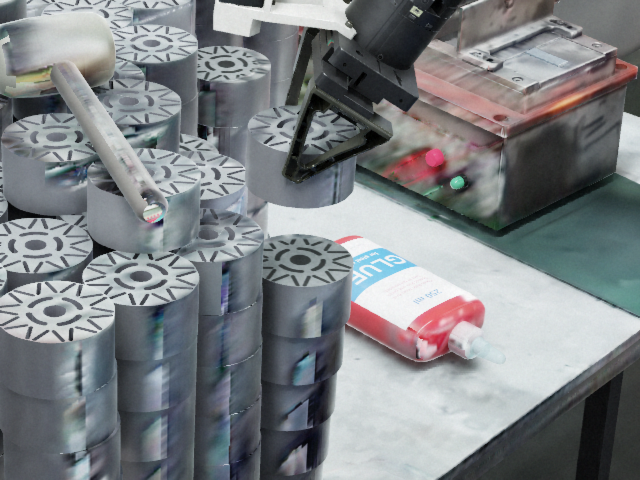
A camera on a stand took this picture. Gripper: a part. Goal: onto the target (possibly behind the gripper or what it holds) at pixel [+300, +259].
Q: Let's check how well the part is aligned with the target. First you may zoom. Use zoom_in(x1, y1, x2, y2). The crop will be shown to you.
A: zoom_in(170, 100, 400, 330)
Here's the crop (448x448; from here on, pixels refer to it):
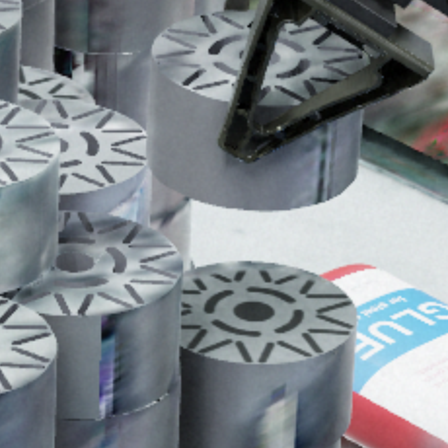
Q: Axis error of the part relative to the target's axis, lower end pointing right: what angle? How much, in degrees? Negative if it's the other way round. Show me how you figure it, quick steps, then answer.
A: Lower end at [251, 160]
20 mm back along its center line: [255, 110]
If it were straight, that would be at [254, 109]
The difference has a component of 1.2 px right
At about 2.87 px/mm, that's 1.2 / 2.87 = 0.4 mm
Its upper end leans asin(0.4 / 20) = 1° that way, so its lower end points left
Final answer: -1
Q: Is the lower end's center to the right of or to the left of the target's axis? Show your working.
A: Lower end at [251, 160], target at [253, 311]
Gap along the axis ≈ 60.3 mm
Pushed straight on, it lands at [244, 310]
Its miss has a component of 9.6 px left
Scale that way ≈ 2.8 px/mm
Offset = 9.6 / 2.8 = 3.4 mm
Final answer: Left
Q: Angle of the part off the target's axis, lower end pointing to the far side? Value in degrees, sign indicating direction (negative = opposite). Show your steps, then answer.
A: If it were straight, the part would be seen about 62° from end-on
It's seen about 63° from end-on
Its upper end leans 63 - 62 = 1° to the far side, so its lower end points to the near side
Final answer: -1
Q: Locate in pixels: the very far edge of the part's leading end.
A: [254, 112]
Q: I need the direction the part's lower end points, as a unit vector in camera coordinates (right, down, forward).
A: [-0.07, 0.87, 0.48]
